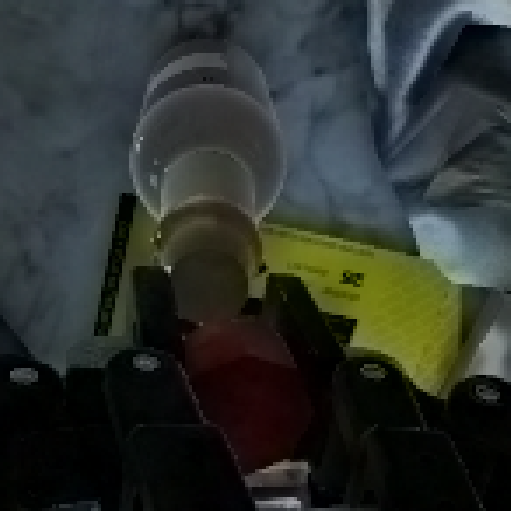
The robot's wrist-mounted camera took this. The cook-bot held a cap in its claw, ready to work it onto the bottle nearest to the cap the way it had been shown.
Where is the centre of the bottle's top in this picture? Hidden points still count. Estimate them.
(207, 288)
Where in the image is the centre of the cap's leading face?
(229, 376)
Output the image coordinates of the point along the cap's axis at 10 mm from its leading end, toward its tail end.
(239, 404)
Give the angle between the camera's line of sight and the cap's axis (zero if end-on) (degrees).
31.1
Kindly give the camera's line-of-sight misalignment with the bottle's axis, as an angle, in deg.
26.8
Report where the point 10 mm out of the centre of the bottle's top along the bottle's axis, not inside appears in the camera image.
(207, 310)
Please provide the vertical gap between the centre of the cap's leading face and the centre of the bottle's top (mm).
33.5
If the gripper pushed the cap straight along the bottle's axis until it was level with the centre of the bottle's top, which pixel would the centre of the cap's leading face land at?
(228, 291)
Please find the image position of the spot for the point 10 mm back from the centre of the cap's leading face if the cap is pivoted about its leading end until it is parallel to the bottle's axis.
(230, 407)
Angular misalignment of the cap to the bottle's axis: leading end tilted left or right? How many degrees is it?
9.4° left
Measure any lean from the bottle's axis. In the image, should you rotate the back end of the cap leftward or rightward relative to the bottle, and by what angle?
Leftward, 9.4°
